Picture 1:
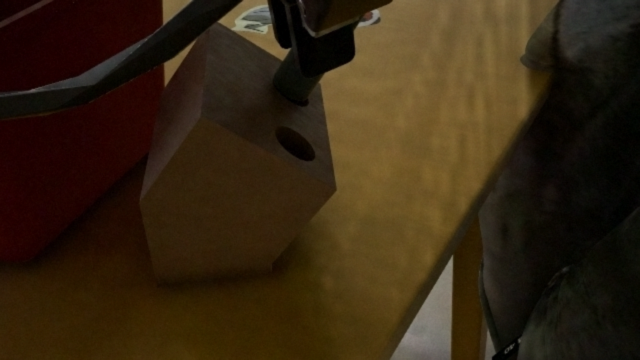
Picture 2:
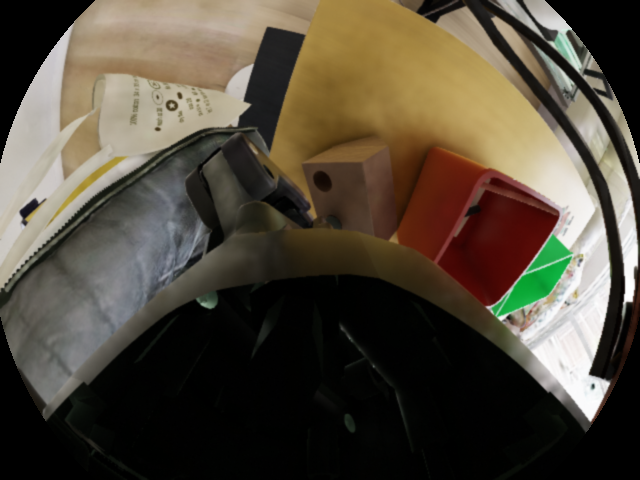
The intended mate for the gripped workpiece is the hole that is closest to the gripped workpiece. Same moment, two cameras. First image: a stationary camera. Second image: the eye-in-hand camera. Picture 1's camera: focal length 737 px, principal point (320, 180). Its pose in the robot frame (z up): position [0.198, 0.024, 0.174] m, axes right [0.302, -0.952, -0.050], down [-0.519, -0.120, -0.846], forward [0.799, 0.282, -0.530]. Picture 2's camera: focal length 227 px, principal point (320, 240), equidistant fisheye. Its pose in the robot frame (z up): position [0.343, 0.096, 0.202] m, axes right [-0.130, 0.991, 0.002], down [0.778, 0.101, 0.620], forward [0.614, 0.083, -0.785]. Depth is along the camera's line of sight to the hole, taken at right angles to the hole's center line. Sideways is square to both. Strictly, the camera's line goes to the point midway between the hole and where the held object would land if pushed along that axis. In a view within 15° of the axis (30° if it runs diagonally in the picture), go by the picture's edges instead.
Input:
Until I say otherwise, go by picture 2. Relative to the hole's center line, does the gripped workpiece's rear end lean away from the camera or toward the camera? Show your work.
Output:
If it were straight, the gripped workpiece would be seen about 51° from end-on
It's seen about 46° from end-on
Its rear end leans 51 - 46 = 5° toward the camera, so its leading end points away from the camera
Answer: Toward
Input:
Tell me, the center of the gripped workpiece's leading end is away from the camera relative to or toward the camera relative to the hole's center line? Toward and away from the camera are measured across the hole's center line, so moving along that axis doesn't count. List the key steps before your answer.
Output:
Picture 2: leading end at (333, 223), hole at (333, 223)
Picture 1: leading end at (289, 89), hole at (290, 91)
Let g be the gap along the axis, d the offset away from picture 2's camera, and s the offset downward in picture 2
s ≈ 0.1 mm
In picture 2 it looks -0.3 mm out along the axis: 0.78 g + 0.63 d = -0.3
In picture 1 it looks -0.9 mm across the axis (right is positive): 0.51 d - 0.86 s = -0.9
Solving: g = 0.9 mm, d = -1.6 mm
Answer: Toward
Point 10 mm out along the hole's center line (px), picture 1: (305, 72)
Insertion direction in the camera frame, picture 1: [-0.58, 0.68, 0.44]
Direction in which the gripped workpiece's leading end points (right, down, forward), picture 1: [-0.52, 0.69, 0.51]
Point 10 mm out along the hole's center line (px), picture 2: (325, 230)
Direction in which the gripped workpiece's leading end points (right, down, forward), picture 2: [0.56, -0.54, 0.63]
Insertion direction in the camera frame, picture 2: [0.62, -0.56, 0.56]
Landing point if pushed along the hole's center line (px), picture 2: (334, 223)
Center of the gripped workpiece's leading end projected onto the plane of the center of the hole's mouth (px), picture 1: (288, 90)
